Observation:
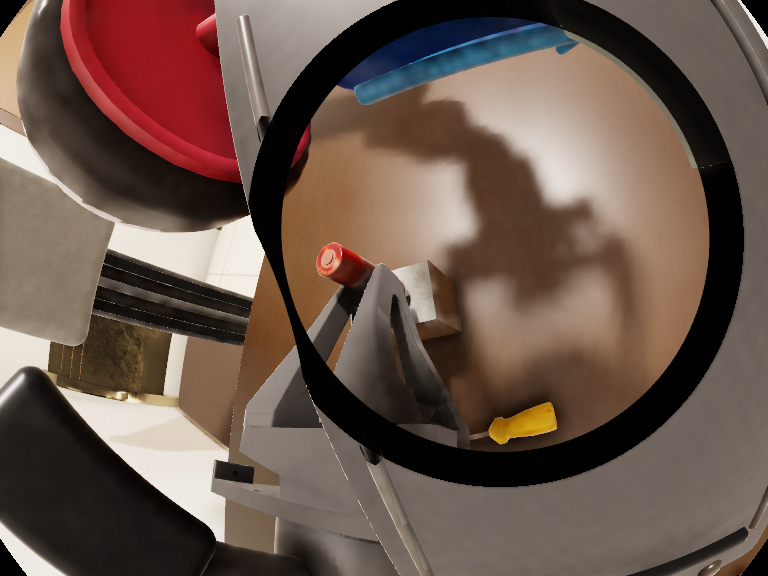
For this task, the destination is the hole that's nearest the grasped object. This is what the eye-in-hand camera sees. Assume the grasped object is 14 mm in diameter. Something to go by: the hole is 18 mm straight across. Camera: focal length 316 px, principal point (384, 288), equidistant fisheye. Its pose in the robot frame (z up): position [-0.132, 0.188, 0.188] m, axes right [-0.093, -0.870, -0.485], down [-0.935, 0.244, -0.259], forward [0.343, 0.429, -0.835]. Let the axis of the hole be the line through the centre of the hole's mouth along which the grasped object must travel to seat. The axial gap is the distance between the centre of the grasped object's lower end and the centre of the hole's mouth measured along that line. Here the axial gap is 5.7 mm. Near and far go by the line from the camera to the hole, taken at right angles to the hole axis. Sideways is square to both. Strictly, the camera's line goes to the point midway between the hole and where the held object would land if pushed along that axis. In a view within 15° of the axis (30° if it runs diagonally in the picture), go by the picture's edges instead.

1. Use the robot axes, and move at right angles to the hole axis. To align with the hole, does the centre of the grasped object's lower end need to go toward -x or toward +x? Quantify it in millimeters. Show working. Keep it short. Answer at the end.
Move toward the bottom of the picture ≈ 3.9 mm, along [-0.79, 0.61, 0.00]
Move away from the viewer ≈ 0.3 mm, along [0.61, 0.79, 0.00]
x: 3.9 × -0.79 + 0.3 × 0.61 = -2.9 mm
Answer: -x, 2.9 mm
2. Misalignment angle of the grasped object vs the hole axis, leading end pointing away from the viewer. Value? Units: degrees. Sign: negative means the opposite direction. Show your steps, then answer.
If it were straight, the grasped object would be seen about 31° from end-on
It's seen about 35° from end-on
Its back end leans 35 - 31 = 4° away from the viewer, so its leading end points toward the viewer
Answer: -4
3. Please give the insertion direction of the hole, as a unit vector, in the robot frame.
[0.00, 0.00, -1.00]
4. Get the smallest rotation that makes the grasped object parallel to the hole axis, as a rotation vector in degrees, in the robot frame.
[3, -2, 0]
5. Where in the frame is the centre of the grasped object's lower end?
(393, 292)
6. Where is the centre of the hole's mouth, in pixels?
(394, 301)
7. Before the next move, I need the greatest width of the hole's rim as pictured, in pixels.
35 px
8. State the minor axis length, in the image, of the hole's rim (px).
30 px
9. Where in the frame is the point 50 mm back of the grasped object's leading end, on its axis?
(326, 258)
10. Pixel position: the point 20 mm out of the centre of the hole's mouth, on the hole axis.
(375, 292)
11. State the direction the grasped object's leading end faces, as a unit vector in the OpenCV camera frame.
[0.54, 0.27, 0.80]
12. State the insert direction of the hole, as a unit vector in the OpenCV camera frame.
[0.48, 0.26, 0.84]
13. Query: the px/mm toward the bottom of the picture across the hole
1.9
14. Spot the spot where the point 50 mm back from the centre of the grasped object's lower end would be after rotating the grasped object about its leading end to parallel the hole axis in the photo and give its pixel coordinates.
(332, 259)
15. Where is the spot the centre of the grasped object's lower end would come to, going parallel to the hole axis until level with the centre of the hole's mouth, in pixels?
(398, 295)
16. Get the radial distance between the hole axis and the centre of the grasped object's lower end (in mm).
3.9 mm
